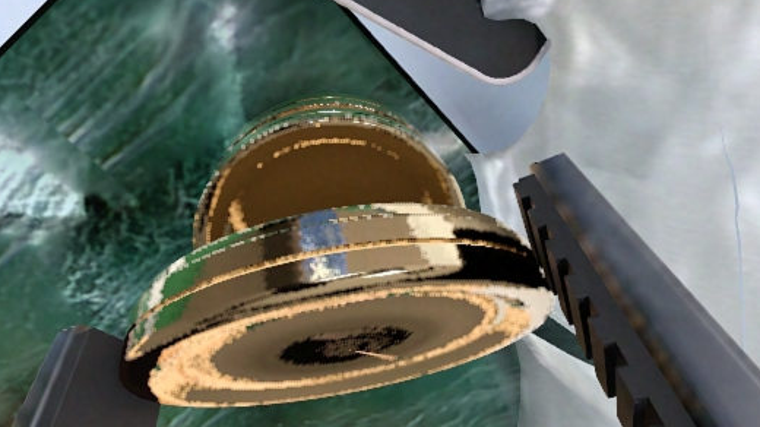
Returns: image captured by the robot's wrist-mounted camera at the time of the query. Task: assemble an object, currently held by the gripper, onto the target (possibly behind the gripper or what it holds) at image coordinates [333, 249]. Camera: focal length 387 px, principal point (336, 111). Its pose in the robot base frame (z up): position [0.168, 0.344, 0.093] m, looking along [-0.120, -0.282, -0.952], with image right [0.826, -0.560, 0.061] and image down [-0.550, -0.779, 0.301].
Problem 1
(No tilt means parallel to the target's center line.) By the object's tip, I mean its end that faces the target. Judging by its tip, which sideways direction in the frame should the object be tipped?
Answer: Right
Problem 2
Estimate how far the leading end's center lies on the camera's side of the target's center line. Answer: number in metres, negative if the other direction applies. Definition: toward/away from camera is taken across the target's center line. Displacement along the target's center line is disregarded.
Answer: 0.0076
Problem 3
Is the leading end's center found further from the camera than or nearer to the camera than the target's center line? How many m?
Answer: nearer, 0.0076 m
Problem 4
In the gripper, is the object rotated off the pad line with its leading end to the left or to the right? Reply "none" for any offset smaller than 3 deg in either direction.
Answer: none
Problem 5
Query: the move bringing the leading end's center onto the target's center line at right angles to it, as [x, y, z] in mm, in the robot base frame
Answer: [-4.1, -6.4, 0.0]
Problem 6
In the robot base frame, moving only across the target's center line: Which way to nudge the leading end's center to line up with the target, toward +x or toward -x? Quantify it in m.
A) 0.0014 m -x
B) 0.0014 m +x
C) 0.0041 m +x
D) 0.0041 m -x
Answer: D
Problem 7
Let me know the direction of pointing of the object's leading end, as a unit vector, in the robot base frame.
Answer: [0.19, 0.45, -0.87]
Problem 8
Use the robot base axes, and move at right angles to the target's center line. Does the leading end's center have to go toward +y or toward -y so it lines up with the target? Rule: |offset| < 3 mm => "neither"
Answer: -y
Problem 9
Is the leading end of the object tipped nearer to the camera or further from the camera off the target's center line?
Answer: nearer
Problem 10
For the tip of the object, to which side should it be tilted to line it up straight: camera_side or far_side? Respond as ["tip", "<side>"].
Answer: ["tip", "far_side"]
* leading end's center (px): (339, 297)
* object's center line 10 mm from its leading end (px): (347, 356)
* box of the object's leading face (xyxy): [141, 201, 520, 350]
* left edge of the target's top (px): (192, 263)
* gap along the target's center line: 0.0249 m
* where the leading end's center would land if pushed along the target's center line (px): (332, 224)
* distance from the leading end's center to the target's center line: 0.0076 m
